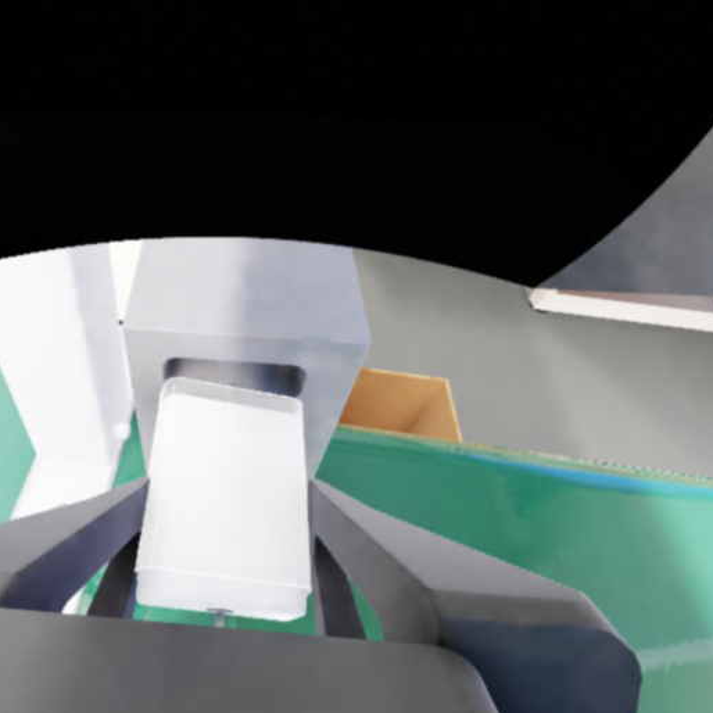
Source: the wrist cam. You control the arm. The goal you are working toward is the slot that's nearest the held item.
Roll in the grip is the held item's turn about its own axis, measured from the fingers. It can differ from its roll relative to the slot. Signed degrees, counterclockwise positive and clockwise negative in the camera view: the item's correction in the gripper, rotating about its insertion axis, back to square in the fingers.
15°
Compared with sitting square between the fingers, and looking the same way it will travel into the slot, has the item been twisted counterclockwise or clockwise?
clockwise
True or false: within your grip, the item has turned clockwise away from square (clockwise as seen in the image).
True
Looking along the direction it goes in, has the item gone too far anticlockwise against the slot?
No
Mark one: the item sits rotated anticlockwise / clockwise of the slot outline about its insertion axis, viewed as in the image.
clockwise
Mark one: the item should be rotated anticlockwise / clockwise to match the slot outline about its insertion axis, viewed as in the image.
anticlockwise
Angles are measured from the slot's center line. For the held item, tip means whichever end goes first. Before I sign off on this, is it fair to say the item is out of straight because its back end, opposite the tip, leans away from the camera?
Yes
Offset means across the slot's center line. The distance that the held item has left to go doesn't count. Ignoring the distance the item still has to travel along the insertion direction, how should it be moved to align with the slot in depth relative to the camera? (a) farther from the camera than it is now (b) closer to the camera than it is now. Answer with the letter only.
b
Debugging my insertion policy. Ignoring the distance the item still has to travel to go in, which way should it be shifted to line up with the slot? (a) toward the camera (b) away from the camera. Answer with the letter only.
a
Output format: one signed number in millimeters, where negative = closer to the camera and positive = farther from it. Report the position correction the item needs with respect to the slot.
-2
